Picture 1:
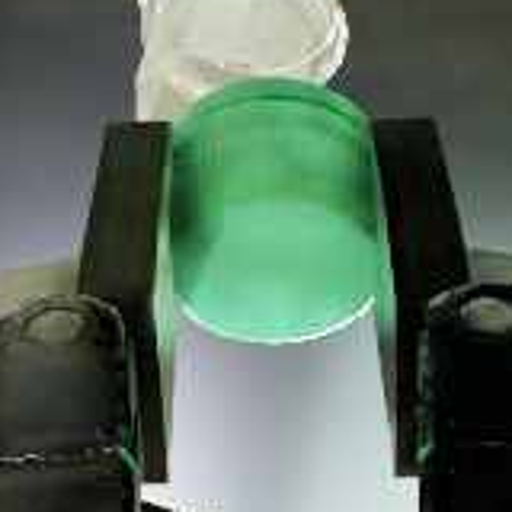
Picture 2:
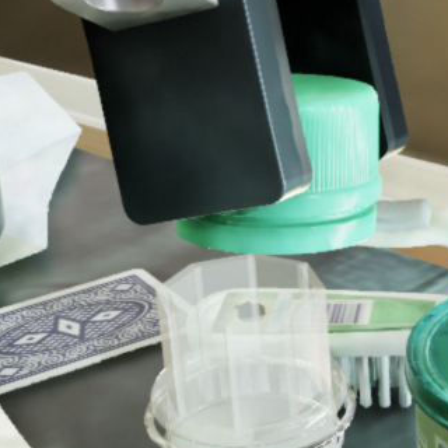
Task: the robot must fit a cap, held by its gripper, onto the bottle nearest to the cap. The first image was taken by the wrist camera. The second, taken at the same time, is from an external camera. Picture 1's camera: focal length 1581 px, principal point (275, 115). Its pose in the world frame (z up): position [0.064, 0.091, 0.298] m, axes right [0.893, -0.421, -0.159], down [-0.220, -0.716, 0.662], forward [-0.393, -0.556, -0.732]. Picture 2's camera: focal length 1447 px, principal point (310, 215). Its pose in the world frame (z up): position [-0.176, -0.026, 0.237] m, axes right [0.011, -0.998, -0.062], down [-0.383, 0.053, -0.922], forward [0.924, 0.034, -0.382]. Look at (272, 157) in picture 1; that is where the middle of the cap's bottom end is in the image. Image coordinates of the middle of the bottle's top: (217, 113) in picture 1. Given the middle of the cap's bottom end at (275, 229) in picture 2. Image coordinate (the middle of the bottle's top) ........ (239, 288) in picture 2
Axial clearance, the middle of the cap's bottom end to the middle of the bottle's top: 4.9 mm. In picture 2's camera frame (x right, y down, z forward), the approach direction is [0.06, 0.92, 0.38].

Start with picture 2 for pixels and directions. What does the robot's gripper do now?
Swing the cap's tail end 4° left and 9° towards the camera, pivoting on its leading end. Shift the cap 5.1 mm left and 5.7 mm towards the camera. Then guide it straight on.
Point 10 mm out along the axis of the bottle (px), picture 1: (200, 171)
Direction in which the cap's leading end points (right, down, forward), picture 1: [-0.01, -0.66, 0.75]
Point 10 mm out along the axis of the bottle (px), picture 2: (233, 213)
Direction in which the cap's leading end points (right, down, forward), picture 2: [0.00, 0.97, 0.23]
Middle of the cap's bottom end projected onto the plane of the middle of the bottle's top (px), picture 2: (278, 265)
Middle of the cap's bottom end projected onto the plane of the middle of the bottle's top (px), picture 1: (279, 129)
